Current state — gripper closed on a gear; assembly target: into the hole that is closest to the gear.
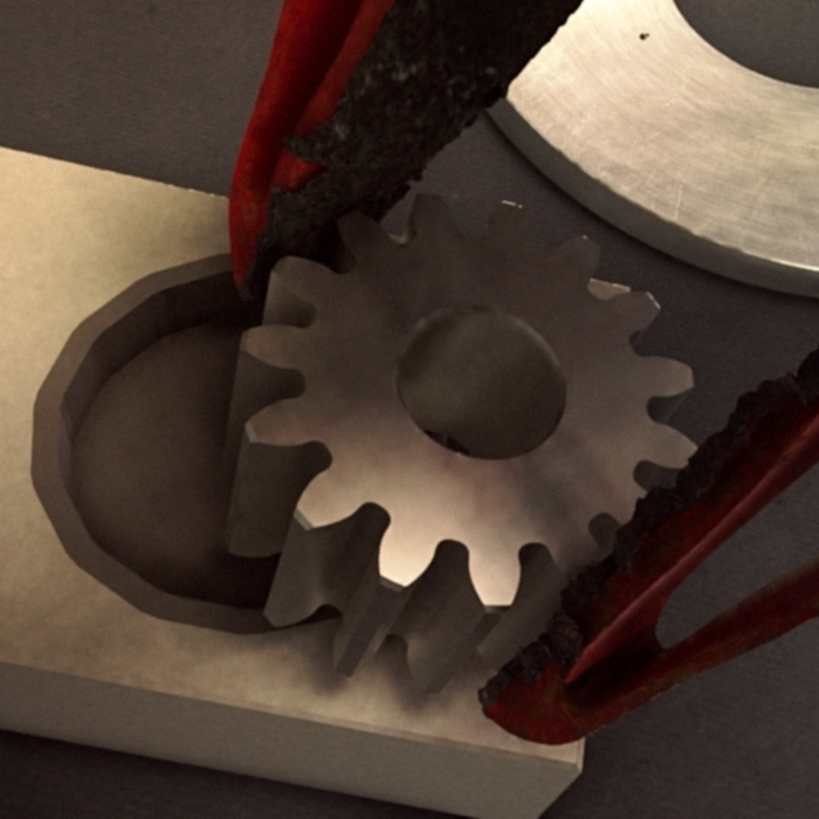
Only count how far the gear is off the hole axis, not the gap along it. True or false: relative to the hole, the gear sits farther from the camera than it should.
False
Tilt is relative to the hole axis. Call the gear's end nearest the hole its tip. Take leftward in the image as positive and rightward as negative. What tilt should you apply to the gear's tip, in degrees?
-6°
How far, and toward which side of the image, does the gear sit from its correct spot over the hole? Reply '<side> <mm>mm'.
right 19mm
